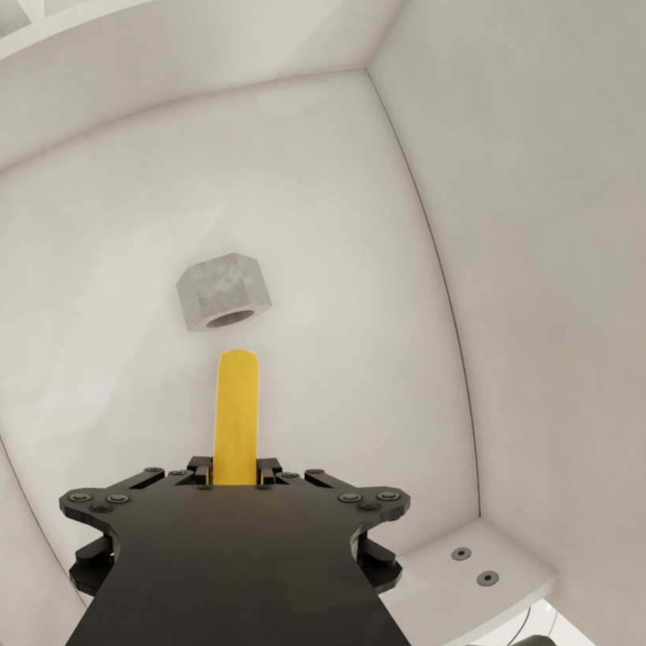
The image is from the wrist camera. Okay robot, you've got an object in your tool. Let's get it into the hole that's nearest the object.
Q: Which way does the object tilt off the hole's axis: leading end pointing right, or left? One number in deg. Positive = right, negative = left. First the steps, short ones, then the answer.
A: Leading end at (239, 350)
50 mm back along its center line: (235, 465)
If it were straight, that would be at (272, 459)
The difference has a component of 37.2 px left
At about 2.34 px/mm, that's 37.2 / 2.34 = 15.9 mm
Its rear end leans asin(15.9 / 50) = 19° that way, so its leading end points right
So: 19
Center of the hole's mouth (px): (230, 319)
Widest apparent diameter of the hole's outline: 51 px
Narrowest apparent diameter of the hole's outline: 10 px
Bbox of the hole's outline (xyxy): [205, 310, 254, 327]
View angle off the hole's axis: 78 degrees

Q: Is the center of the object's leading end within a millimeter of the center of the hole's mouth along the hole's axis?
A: No
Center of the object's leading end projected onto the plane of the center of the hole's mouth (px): (230, 319)
